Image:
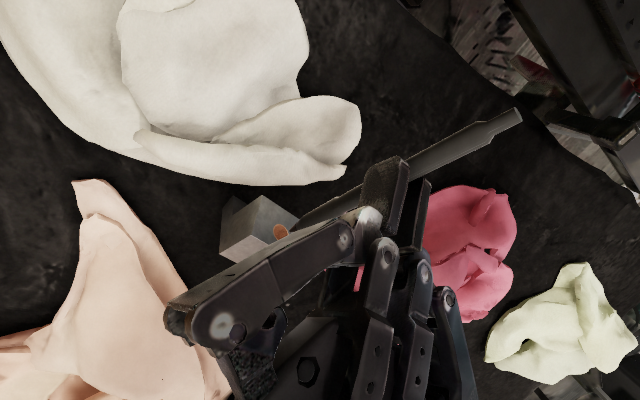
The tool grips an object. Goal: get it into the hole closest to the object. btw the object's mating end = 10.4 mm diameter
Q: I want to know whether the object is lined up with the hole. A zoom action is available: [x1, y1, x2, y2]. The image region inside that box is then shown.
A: [250, 180, 350, 280]
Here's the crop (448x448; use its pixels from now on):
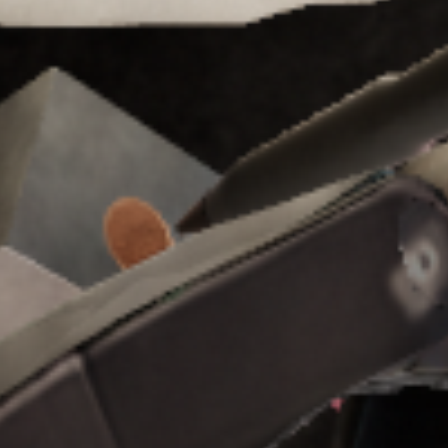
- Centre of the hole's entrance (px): (139, 238)
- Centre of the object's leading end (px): (181, 229)
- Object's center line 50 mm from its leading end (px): (409, 112)
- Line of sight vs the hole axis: 46°
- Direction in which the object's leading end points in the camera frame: [-0.63, 0.36, 0.68]
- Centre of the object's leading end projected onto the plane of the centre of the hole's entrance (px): (146, 248)
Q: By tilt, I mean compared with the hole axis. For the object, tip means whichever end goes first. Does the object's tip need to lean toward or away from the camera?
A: It needs to lean toward the camera.
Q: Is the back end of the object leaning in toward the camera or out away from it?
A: toward
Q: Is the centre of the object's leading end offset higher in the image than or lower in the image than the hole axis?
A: Lower
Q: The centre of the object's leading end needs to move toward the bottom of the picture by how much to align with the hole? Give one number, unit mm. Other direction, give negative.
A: -1.8
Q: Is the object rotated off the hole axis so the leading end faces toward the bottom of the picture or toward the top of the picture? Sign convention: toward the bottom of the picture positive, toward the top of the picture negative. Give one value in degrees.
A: -1
